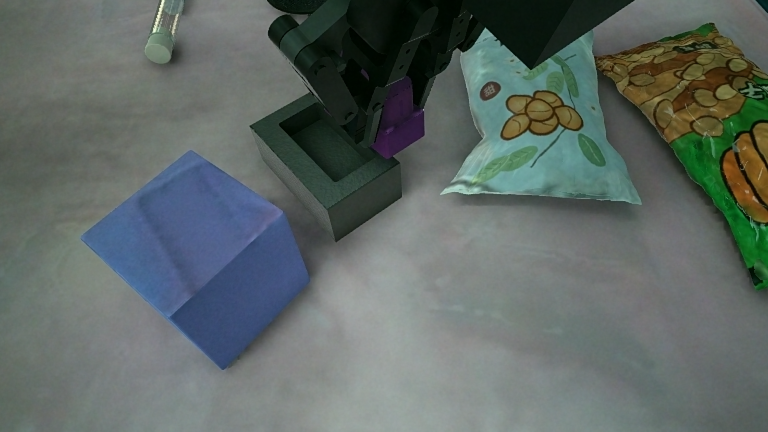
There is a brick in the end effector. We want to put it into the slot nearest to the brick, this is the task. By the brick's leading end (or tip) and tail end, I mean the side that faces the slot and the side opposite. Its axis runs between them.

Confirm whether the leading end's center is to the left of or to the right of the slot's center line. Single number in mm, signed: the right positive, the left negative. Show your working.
Leading end at (373, 122), slot at (325, 139)
Gap along the axis ≈ 6.3 mm
Pushed straight in, it lands at (373, 129)
Its miss has a component of 49.1 px to the right
Scale that way ≈ 1.61 px/mm
Offset = 49.1 / 1.61 = 30.5 mm
Answer: 30.5
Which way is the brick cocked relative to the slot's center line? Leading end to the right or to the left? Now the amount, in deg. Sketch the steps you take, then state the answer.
Leading end at (373, 122)
30 mm back along its center line: (367, 81)
If it were straight, that would be at (368, 84)
The difference has a component of 0.3 px to the left
At about 1.77 px/mm, that's 0.3 / 1.77 = 0.2 mm
Its tail end leans asin(0.2 / 30) = 0° that way
Answer: 0°
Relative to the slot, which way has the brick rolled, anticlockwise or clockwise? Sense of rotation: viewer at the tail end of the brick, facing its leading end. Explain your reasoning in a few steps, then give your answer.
Across its leading end, its midline runs from (353, 133) to (391, 111)
Matched to the slot, that would run from (353, 133) to (392, 111)
So it's rolled about 2° anticlockwise
Answer: Anticlockwise
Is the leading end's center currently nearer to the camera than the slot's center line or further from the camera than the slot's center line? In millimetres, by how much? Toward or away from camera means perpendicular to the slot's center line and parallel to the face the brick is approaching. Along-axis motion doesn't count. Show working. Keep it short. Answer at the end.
Leading end at (373, 122), slot at (325, 139)
Gap along the axis ≈ 6.3 mm
Pushed straight in, it lands at (373, 129)
Its miss has a component of 2.2 px further from the camera
Scale that way ≈ 1.17 px/mm
Offset = 2.2 / 1.17 = 1.9 mm
Answer: Further, 1.9 mm
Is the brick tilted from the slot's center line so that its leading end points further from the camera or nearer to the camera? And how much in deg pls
Nearer, 5°
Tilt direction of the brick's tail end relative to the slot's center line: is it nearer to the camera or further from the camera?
Further
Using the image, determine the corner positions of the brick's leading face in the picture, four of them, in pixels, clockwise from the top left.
(323, 110), (360, 89), (426, 134), (387, 159)
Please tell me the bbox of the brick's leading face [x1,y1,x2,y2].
[323, 89, 426, 159]
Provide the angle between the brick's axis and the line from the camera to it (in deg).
51°
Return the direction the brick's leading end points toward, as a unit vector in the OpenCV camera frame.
[0.08, 0.64, 0.77]
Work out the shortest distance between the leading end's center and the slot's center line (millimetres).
30.5 mm
